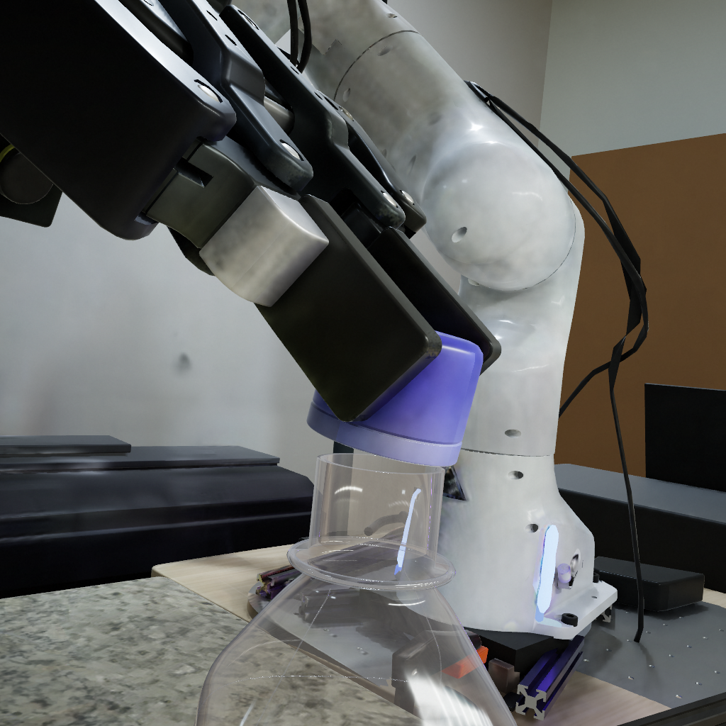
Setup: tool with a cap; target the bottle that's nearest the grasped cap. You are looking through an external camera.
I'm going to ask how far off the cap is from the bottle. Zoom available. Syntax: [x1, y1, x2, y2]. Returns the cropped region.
[240, 320, 500, 580]
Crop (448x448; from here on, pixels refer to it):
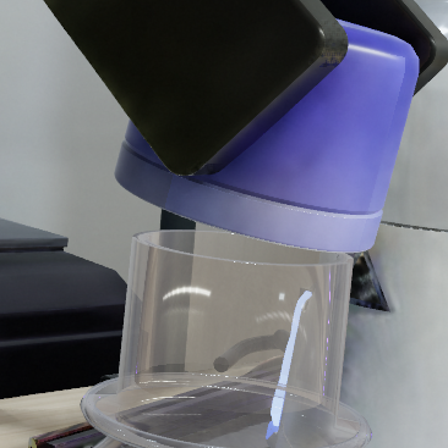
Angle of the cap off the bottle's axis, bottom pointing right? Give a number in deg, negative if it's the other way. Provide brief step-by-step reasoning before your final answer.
Bottom at (243,208)
10 mm back along its center line: (265,125)
If it were straight, that would be at (251,121)
The difference has a component of 14.3 px right
At about 8.78 px/mm, that's 14.3 / 8.78 = 1.6 mm
Its top leans asin(1.6 / 10) = 9° that way, so its bottom points left
Answer: -9
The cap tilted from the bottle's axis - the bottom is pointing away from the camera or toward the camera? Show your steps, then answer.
If it were straight, the cap would be seen about 84° from end-on
It's seen about 79° from end-on
Its top leans 84 - 79 = 5° toward the camera, so its bottom points away from the camera
Answer: away
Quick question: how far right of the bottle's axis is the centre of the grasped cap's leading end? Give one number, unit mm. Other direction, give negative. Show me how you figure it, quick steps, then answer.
Bottom at (243,208), bottle at (242,246)
Gap along the axis ≈ 4.3 mm
Pushed straight on, it lands at (239,245)
Its miss has a component of 3.3 px left
Scale that way ≈ 8.77 px/mm
Offset = 3.3 / 8.77 = 0.4 mm
Answer: -0.4
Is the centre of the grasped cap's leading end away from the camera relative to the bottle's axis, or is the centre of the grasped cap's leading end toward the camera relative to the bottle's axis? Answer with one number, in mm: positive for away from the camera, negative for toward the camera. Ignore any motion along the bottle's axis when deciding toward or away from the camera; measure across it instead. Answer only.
0.8
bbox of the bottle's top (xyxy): [132, 229, 354, 266]
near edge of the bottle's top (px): (241,263)
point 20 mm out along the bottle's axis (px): (260,72)
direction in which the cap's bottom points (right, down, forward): [-0.26, 0.96, 0.09]
